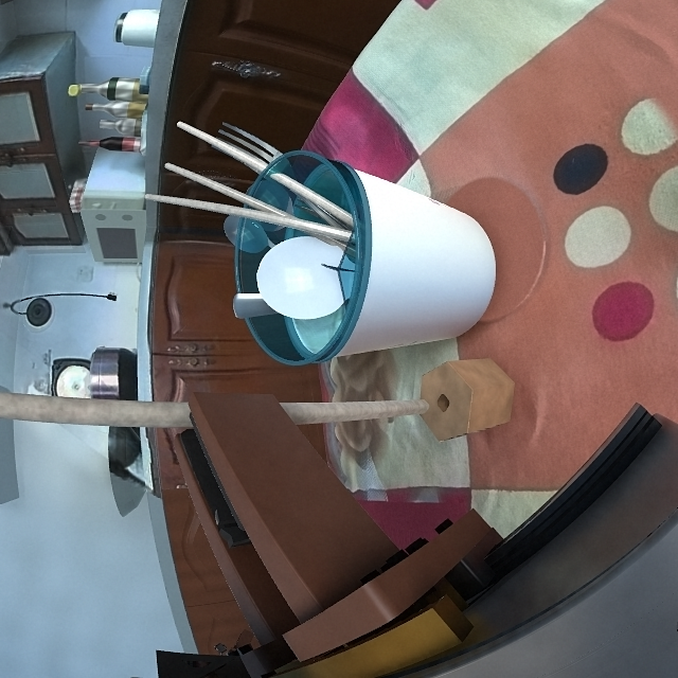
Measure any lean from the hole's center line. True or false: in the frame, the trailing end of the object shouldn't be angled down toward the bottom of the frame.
False
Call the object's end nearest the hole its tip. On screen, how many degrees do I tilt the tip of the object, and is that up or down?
2°, up
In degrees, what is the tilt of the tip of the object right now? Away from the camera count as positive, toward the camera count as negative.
+21°
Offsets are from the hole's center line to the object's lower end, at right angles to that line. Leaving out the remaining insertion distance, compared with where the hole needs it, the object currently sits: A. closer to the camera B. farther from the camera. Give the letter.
A
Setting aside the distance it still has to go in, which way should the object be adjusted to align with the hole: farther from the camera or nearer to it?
Farther
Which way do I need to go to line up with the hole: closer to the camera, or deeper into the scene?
Deeper into the scene.
